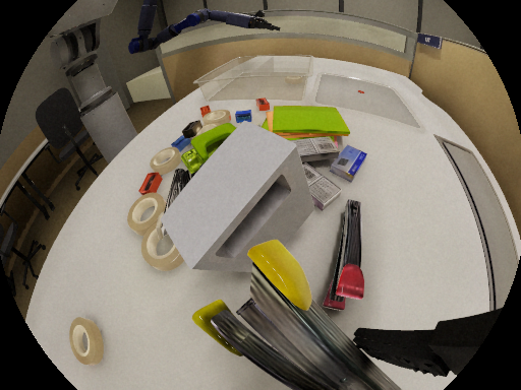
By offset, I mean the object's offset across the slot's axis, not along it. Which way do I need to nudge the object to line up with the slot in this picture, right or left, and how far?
Right, 24.5 mm
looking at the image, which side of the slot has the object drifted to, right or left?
left
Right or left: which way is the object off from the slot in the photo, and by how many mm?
Left, 24.5 mm
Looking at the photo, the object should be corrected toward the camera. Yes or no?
No
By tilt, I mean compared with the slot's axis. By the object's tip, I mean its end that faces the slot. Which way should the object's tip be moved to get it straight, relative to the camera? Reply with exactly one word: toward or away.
away
